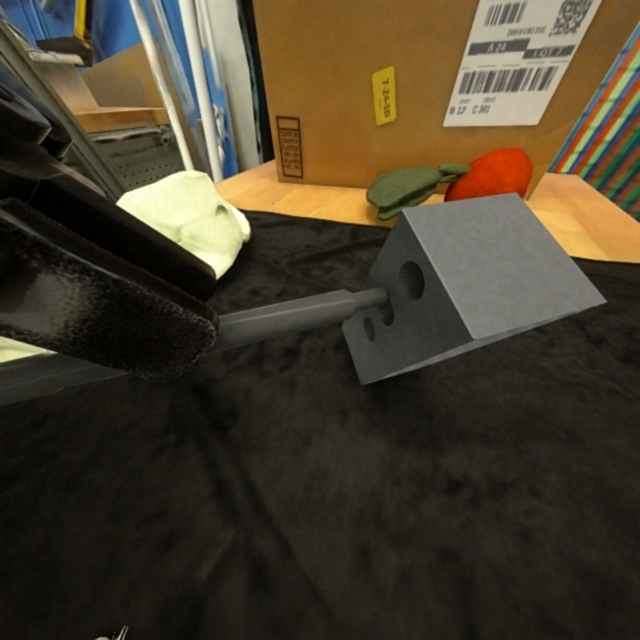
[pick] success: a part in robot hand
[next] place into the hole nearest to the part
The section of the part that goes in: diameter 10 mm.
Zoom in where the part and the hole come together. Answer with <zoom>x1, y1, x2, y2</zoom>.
<zoom>290, 230, 430, 370</zoom>
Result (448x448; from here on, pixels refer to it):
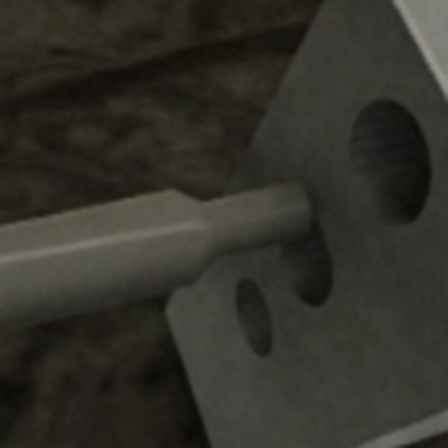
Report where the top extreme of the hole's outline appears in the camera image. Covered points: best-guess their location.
(293, 209)
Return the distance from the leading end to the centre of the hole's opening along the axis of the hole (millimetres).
1.5
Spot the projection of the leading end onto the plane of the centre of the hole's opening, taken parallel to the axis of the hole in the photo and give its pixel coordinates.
(310, 208)
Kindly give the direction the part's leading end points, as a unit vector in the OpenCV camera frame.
[0.96, -0.23, 0.17]
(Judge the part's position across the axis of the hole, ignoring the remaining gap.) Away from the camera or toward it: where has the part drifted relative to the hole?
Toward it
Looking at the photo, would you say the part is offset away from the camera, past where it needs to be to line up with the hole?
No
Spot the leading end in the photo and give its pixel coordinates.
(297, 211)
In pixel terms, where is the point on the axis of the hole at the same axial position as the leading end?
(292, 261)
